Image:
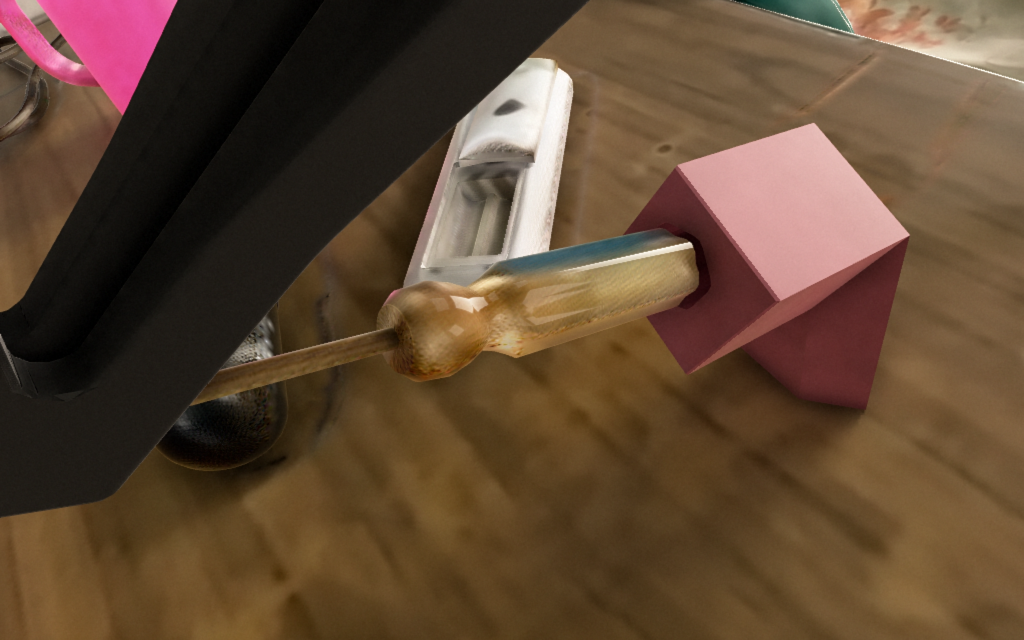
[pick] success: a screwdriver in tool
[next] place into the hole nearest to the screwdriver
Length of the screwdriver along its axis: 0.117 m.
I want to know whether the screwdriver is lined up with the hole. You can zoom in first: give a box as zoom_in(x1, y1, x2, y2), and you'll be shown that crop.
zoom_in(430, 100, 770, 440)
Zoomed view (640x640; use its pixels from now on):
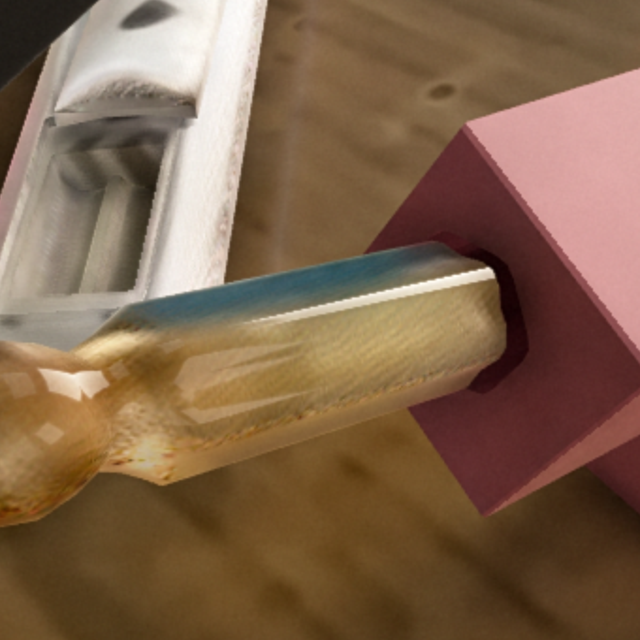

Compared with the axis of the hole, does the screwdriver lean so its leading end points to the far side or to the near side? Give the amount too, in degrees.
Far side, 6.9 degrees

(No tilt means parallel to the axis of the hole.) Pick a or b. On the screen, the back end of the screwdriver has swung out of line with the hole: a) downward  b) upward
b

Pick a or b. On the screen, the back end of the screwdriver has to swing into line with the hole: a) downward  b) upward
a

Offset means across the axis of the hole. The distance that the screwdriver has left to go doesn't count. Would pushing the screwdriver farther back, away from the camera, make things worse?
No

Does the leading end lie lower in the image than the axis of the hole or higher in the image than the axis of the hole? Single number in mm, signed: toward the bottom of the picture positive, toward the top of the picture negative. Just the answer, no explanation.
-0.1
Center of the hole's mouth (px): (461, 313)
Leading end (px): (465, 310)
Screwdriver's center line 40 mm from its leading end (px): (122, 401)
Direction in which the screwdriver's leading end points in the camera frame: [0.77, -0.21, 0.60]
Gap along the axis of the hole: 1.5 mm
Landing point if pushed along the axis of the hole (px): (476, 306)
